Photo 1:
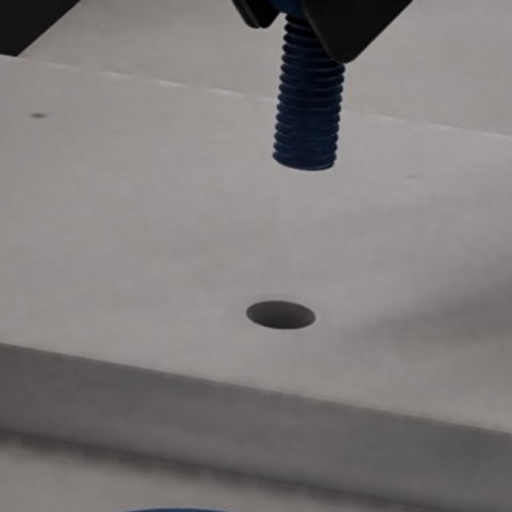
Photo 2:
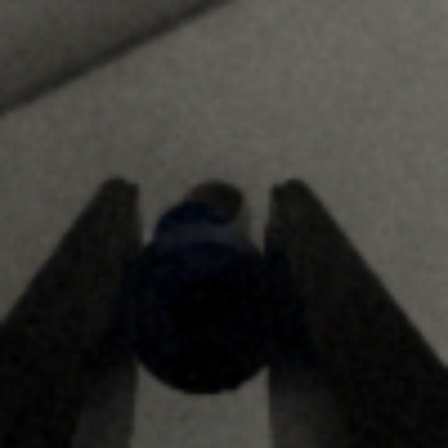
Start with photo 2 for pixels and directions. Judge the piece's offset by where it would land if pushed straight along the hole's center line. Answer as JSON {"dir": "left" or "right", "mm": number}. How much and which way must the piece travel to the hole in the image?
{"dir": "right", "mm": 4}
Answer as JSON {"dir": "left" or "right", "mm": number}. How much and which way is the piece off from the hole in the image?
{"dir": "left", "mm": 4}
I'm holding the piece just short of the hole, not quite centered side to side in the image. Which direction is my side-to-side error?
Leftward.
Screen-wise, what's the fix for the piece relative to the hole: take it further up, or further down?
Take it further down on the screen.
